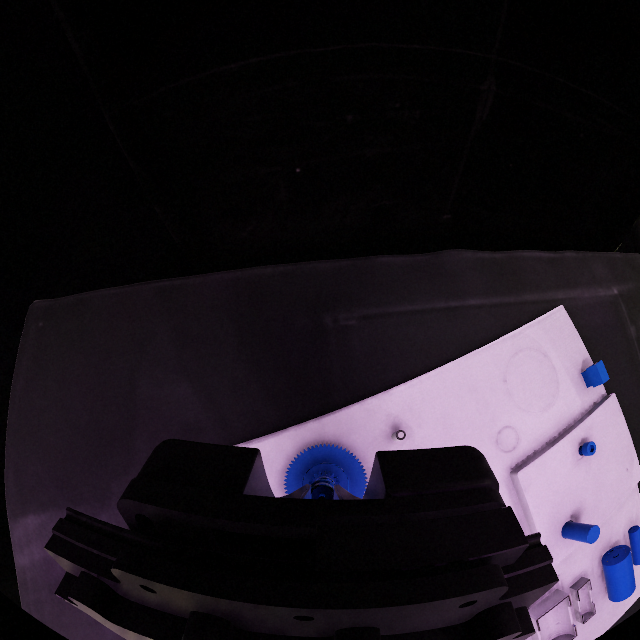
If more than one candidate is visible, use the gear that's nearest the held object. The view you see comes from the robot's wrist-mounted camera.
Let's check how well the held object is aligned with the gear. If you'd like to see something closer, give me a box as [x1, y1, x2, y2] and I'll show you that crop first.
[300, 410, 400, 510]
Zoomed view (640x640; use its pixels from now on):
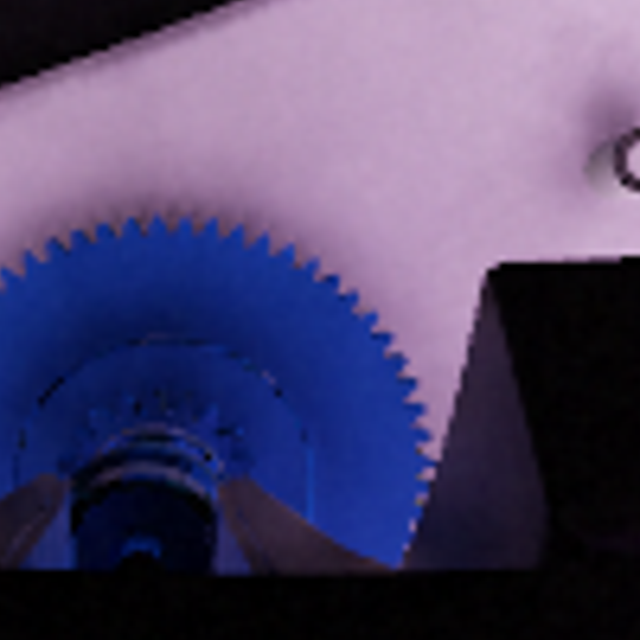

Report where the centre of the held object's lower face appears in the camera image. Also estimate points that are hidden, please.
(145, 521)

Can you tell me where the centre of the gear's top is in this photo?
(152, 504)

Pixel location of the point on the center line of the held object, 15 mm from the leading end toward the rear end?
(141, 556)

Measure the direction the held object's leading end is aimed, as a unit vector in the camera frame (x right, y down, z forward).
[0.03, 0.34, 0.94]

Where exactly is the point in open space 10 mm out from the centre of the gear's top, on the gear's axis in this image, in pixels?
(150, 515)

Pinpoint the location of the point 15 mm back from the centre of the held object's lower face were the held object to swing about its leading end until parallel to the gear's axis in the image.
(139, 542)

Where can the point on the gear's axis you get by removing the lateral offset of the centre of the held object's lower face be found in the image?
(143, 544)

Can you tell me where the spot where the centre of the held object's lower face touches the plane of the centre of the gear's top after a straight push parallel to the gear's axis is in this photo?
(154, 485)

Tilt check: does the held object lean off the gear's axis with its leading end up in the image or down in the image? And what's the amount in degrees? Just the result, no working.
4.2 degrees up

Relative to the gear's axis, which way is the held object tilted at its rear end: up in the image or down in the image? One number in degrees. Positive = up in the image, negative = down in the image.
-4.2

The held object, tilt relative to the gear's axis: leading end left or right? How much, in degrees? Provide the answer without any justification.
0.6 degrees left

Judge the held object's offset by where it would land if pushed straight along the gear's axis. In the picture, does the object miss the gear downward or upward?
It misses upward in the picture.
